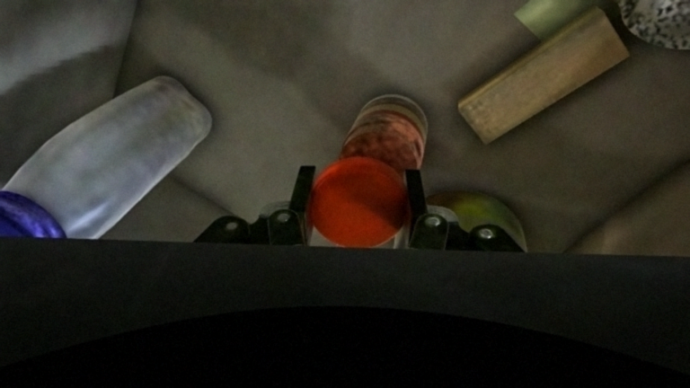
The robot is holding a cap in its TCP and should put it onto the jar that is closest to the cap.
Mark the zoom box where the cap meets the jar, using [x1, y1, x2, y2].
[290, 40, 490, 240]
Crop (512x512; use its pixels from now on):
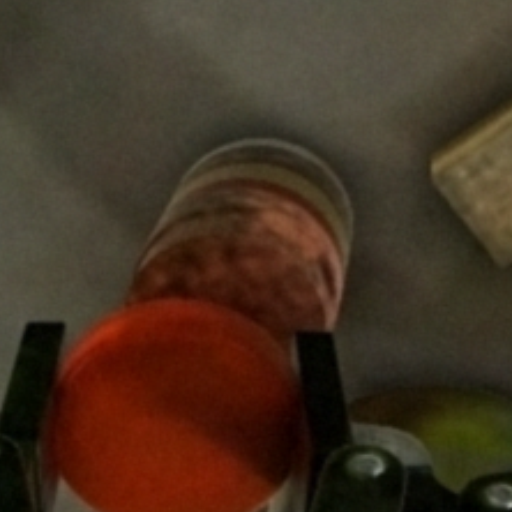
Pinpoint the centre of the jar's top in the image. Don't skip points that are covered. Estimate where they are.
[222, 327]
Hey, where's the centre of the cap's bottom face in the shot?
[176, 406]
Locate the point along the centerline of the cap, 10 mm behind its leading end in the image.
[174, 439]
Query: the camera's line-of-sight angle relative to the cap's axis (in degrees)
33.7
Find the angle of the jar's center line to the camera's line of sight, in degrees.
31.0
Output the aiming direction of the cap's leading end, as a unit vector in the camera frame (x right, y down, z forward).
[0.06, -0.54, 0.84]
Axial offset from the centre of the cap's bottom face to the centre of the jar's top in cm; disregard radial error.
2.72 cm
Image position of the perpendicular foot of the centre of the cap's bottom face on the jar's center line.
[200, 404]
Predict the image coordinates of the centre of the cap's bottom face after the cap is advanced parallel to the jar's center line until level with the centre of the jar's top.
[201, 329]
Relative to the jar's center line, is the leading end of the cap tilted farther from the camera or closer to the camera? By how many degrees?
2.5° farther
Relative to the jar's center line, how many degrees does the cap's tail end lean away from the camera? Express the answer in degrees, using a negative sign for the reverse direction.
-2.5
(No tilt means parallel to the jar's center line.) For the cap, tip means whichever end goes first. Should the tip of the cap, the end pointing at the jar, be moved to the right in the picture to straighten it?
Yes
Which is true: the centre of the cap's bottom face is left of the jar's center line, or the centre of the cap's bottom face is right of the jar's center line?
Left
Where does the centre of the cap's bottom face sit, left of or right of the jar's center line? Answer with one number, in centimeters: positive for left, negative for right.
0.39
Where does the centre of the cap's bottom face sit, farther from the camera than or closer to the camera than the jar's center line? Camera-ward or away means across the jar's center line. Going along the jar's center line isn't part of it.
Farther
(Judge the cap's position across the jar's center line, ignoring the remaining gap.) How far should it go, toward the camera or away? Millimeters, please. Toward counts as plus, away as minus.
+1.9 mm
